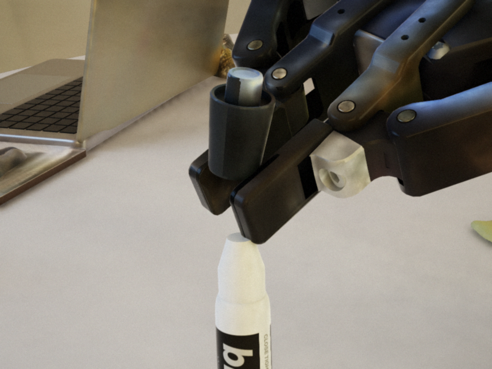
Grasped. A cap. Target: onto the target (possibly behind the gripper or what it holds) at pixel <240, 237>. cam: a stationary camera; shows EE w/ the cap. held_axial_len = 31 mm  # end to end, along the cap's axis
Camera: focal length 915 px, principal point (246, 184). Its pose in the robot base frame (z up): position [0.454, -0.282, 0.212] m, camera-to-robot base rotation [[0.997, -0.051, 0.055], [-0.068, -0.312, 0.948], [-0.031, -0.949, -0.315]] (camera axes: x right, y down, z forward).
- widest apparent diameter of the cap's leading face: 52 px
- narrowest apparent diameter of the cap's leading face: 23 px

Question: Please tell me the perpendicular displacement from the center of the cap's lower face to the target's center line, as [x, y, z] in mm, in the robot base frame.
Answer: [1.1, -2.9, 0.0]
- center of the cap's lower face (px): (233, 169)

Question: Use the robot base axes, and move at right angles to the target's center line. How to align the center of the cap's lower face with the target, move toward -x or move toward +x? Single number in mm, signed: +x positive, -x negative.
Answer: 1
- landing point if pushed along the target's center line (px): (236, 233)

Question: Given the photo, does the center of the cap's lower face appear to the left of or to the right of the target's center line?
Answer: left

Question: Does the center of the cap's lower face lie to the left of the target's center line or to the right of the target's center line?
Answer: left

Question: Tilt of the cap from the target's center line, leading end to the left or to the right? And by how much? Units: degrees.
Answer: 8.3° left

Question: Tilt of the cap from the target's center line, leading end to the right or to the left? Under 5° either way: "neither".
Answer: left

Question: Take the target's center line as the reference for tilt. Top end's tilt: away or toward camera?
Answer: toward
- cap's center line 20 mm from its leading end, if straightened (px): (231, 103)
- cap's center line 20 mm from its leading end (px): (241, 107)

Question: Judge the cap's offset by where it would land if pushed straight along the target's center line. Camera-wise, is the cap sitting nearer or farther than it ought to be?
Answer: farther

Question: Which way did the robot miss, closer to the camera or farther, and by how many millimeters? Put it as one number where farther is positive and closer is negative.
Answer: +3 mm

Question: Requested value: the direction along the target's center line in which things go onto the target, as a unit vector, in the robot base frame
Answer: [0.00, 0.00, -1.00]
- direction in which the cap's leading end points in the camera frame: [-0.12, 0.88, 0.45]

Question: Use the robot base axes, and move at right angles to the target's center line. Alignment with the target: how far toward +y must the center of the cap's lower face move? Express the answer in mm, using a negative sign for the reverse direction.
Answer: -3
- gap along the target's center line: 21 mm
